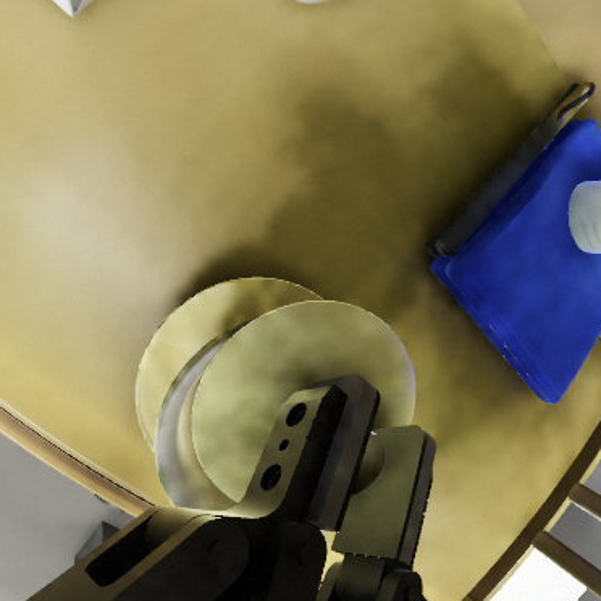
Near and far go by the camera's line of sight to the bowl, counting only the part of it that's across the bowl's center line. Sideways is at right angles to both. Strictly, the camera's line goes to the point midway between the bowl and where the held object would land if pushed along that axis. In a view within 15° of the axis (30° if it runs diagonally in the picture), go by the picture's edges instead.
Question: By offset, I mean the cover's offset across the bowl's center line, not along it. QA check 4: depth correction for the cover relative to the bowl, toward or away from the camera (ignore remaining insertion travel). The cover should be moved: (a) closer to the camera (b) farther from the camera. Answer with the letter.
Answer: b
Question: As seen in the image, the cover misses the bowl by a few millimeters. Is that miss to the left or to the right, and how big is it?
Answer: To the right, 10.6 mm
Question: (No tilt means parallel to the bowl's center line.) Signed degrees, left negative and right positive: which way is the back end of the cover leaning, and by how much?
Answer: -2°
